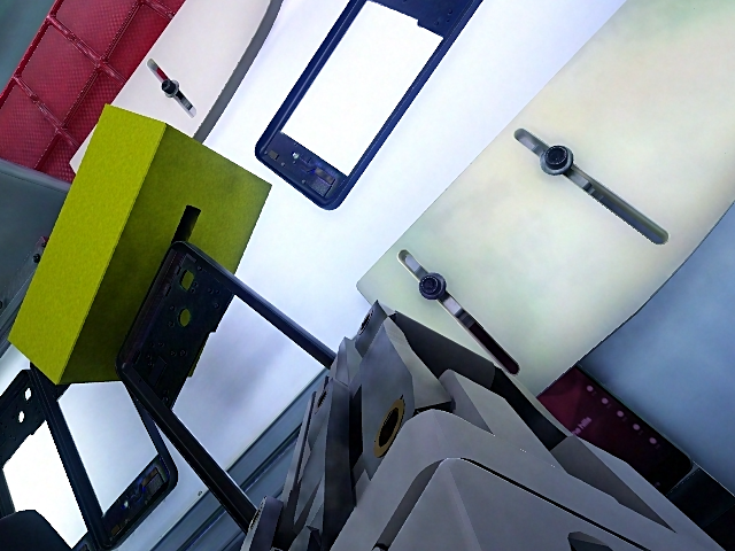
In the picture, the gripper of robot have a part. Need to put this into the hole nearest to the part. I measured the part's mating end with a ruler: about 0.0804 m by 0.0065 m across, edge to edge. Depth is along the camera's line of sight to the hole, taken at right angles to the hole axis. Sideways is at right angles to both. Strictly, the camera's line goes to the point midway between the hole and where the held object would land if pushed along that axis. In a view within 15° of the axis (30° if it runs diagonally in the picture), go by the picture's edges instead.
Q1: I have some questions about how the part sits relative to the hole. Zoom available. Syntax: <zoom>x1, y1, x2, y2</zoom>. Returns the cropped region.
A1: <zoom>0, 90, 410, 500</zoom>
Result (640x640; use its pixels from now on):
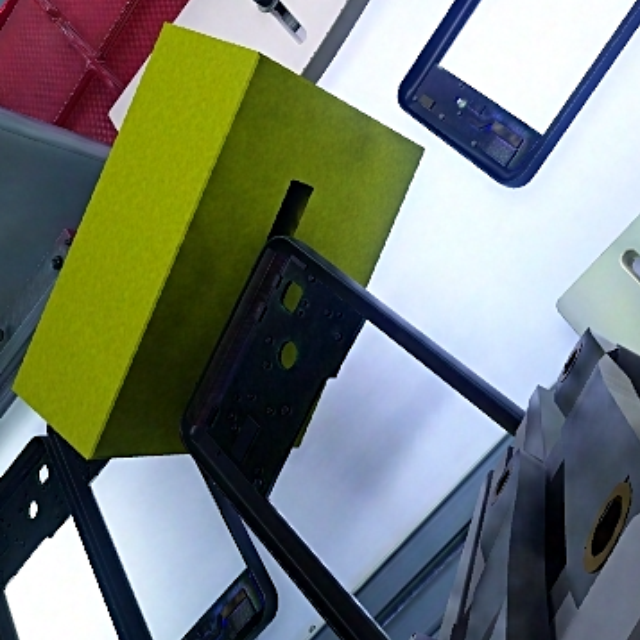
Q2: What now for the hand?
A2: Swing the part's back end 8° up in the image, pivoting on its leading end. Shift the part 17 mm up in the image and 5 mm farther from the camera. Then guide it straight in.
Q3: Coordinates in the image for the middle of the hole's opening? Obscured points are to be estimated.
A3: (258, 290)
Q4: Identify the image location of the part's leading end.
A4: (229, 331)
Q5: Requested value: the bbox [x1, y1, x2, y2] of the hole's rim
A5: [200, 178, 314, 398]
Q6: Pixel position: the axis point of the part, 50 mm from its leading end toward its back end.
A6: (310, 411)
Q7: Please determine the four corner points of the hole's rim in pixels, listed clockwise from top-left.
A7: (292, 178), (314, 187), (225, 398), (200, 397)
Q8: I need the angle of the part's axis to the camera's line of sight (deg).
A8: 41°
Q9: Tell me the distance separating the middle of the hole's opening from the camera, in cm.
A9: 26.5 cm
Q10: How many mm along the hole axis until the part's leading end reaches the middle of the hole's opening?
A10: 7 mm
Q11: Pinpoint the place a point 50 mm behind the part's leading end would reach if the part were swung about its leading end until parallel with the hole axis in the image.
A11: (326, 394)
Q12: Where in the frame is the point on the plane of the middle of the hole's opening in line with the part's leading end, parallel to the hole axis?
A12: (216, 323)
